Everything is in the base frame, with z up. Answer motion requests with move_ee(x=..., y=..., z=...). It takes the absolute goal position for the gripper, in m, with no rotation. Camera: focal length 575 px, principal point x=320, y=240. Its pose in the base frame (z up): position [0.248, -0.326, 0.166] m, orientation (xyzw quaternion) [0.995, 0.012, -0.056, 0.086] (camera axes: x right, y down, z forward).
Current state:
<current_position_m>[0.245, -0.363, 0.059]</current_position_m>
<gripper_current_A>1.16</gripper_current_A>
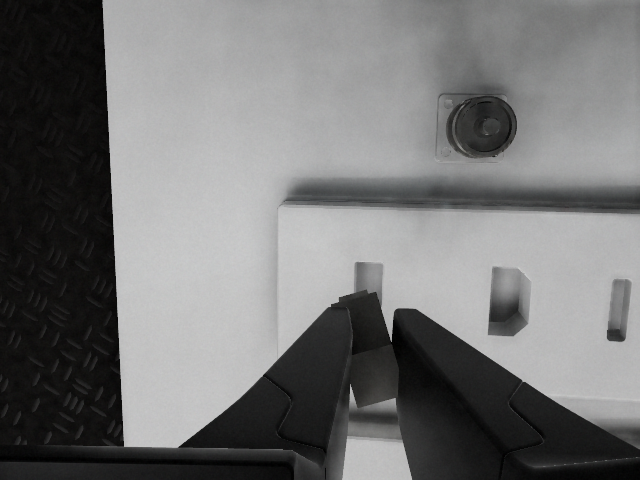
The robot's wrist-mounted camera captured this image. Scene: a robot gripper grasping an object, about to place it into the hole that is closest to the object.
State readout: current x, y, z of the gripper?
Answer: [0.245, -0.363, 0.059]

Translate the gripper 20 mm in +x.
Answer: move_ee(x=0.265, y=-0.363, z=0.059)
